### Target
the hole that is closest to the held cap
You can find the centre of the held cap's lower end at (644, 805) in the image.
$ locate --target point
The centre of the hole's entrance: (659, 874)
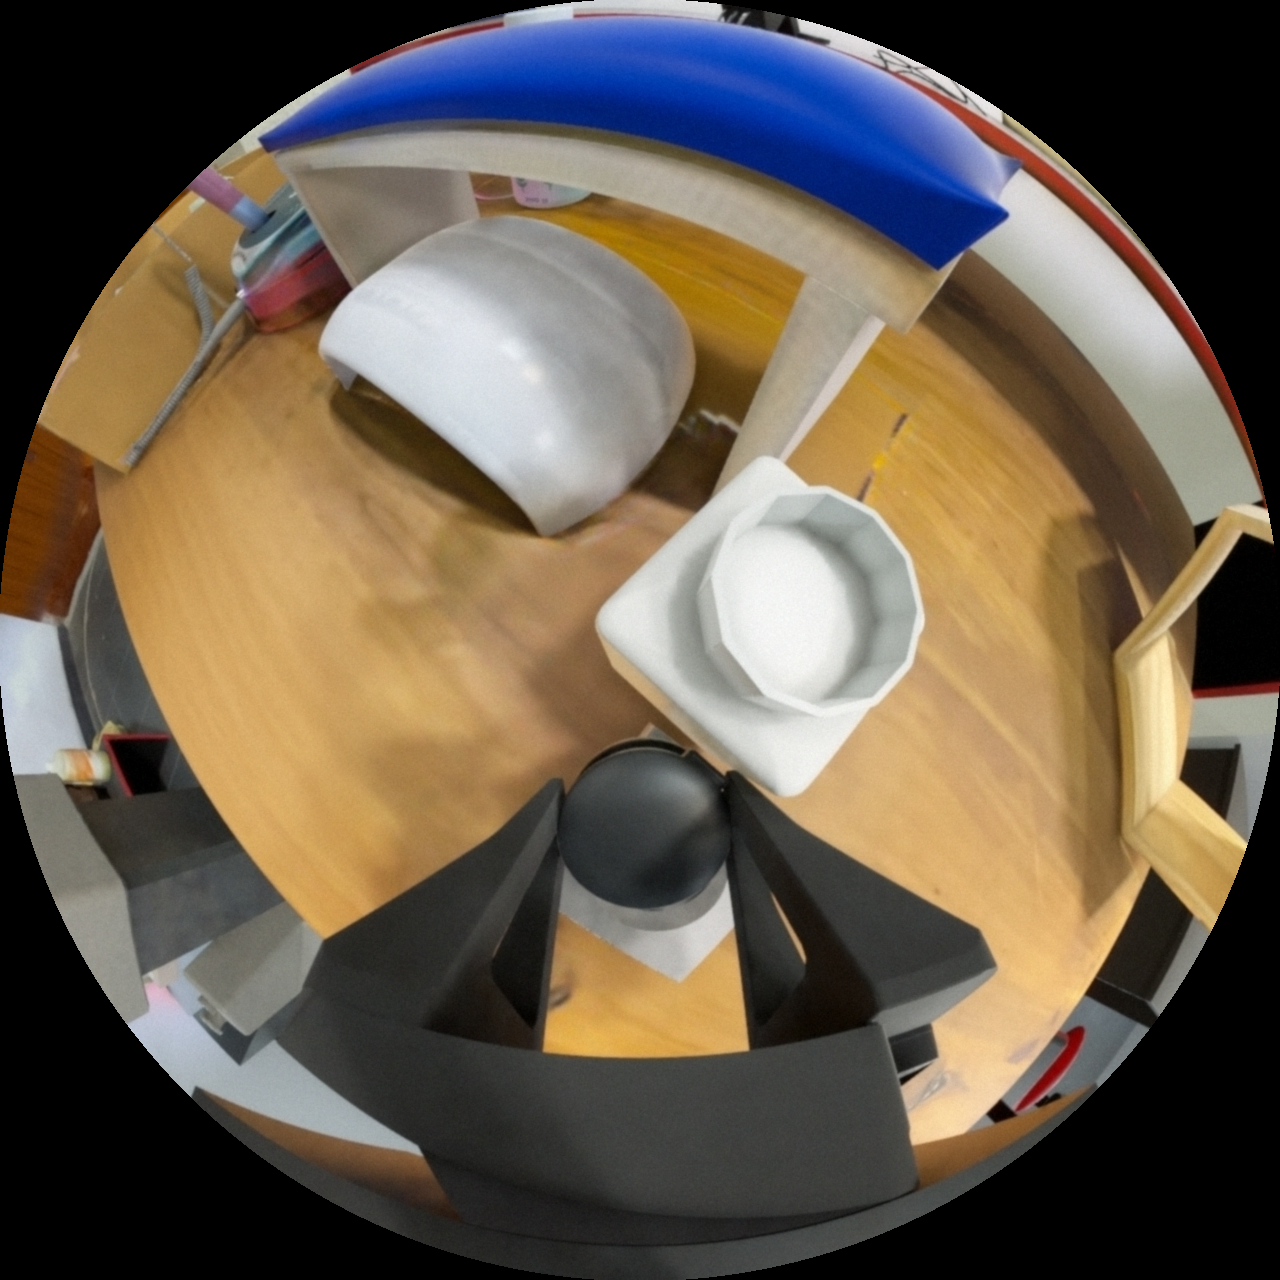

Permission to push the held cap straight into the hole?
Not yet. Shift the held cap 25.7 mm away from the camera. Then guide it straight in.
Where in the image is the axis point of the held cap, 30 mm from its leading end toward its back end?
(650, 833)
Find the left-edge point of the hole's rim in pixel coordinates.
(590, 886)
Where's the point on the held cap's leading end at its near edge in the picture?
(630, 736)
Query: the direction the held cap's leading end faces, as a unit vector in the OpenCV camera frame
[-0.04, 0.14, 0.99]
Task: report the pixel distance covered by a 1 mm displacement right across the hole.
3.1
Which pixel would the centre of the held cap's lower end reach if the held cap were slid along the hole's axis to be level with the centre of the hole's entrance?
(643, 802)
